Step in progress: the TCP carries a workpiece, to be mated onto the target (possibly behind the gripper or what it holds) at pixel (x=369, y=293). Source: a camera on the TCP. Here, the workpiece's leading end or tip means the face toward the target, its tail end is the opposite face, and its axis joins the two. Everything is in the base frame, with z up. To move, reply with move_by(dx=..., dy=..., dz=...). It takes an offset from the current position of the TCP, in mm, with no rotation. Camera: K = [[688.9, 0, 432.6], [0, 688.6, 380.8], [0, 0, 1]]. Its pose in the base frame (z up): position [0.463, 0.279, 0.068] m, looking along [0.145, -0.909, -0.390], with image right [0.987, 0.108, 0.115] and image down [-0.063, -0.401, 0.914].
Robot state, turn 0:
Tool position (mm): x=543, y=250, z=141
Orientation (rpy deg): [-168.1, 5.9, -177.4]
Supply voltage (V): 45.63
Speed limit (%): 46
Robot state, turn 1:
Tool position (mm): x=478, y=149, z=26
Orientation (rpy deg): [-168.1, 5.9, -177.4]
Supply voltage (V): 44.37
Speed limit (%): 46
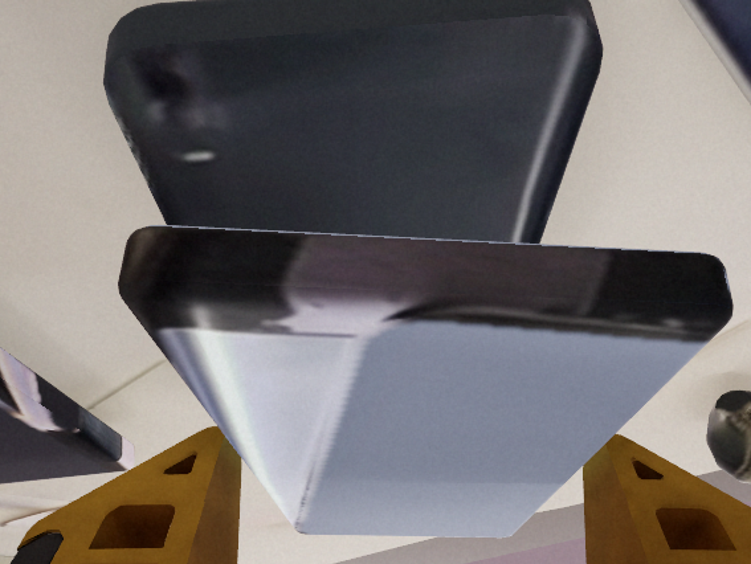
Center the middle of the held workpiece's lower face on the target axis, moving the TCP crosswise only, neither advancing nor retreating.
move_by(dx=-5, dy=0, dz=0)

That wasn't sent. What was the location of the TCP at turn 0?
x=543, y=250, z=141
